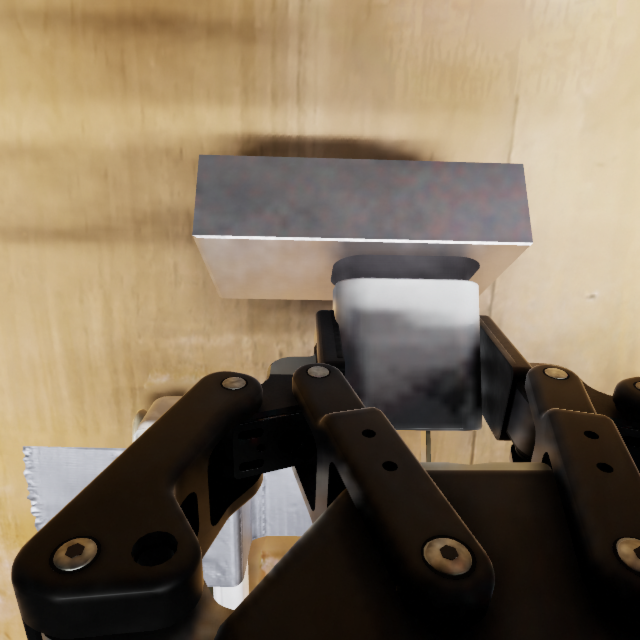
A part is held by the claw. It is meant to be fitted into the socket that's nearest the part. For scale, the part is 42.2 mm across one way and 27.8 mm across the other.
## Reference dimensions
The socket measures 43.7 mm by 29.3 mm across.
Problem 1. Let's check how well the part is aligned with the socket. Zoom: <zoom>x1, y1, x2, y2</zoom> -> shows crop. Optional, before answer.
<zoom>210, 190, 530, 510</zoom>
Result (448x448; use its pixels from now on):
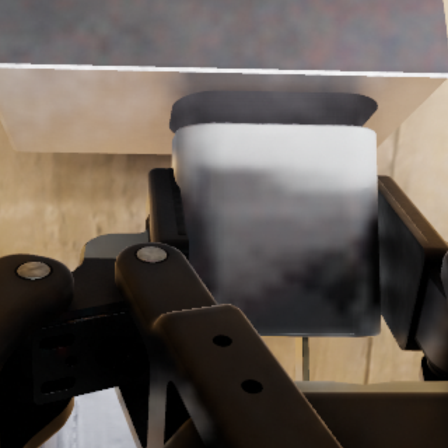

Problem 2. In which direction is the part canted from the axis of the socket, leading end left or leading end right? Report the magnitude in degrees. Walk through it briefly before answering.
Leading end at [270, 136]
30 mm back along its center line: [271, 274]
If it were straight, that would be at [276, 273]
The difference has a component of 4.9 px left
At about 4.83 px/mm, that's 4.9 / 4.83 = 1.0 mm
Its rear end leans asin(1.0 / 30) = 2° that way, so its leading end points right
=> Right, 2°

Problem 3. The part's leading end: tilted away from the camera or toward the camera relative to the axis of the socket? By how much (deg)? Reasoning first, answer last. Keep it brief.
If it were straight, the part would be seen about 70° from end-on
It's seen about 79° from end-on
Its rear end leans 79 - 70 = 9° away from the camera, so its leading end points toward the camera
=> Toward, 9°

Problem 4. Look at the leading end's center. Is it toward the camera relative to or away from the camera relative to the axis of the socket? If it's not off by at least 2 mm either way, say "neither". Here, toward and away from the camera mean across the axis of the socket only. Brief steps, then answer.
Leading end at [270, 136], socket at [269, 118]
Gap along the axis ≈ 4.3 mm
Pushed straight in, it lands at [269, 118]
Its miss has a component of 0.6 px toward the camera
Scale that way ≈ 1.67 px/mm
Offset = 0.6 / 1.67 = 0.4 mm
=> neither

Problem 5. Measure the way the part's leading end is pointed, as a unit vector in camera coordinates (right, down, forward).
[0.01, -0.99, 0.12]

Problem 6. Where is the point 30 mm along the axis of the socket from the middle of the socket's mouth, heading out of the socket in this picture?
[275, 252]

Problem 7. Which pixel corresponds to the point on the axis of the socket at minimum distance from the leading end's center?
[270, 136]
